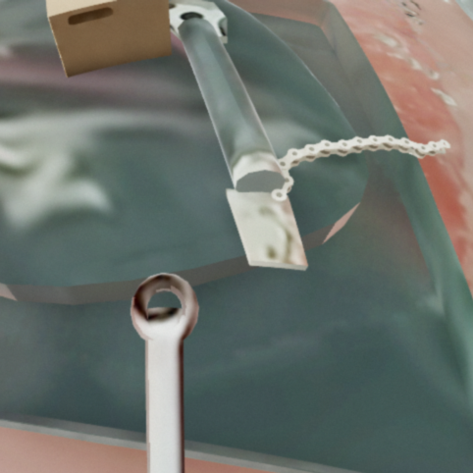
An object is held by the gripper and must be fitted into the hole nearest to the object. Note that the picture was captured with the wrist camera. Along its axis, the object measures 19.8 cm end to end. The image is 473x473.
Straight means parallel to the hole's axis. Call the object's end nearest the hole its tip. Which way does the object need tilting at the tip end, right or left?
Left
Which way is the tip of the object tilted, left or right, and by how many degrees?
Right, 13.4 degrees
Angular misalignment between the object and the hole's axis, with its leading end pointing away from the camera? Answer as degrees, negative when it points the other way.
-11.1
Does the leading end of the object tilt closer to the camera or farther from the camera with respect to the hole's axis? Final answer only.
Closer
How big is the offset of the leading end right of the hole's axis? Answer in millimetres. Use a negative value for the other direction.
5.2
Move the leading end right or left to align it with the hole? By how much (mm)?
5.2 mm left
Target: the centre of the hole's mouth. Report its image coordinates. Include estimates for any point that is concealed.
(90,15)
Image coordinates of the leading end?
(164,272)
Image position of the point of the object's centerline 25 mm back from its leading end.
(163,334)
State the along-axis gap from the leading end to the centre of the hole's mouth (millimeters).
202.2
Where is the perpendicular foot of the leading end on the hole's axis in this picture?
(150,274)
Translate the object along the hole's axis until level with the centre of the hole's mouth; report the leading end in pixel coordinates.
(99,15)
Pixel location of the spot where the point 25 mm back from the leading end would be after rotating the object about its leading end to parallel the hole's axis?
(178,329)
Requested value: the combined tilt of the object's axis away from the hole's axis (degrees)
17.4
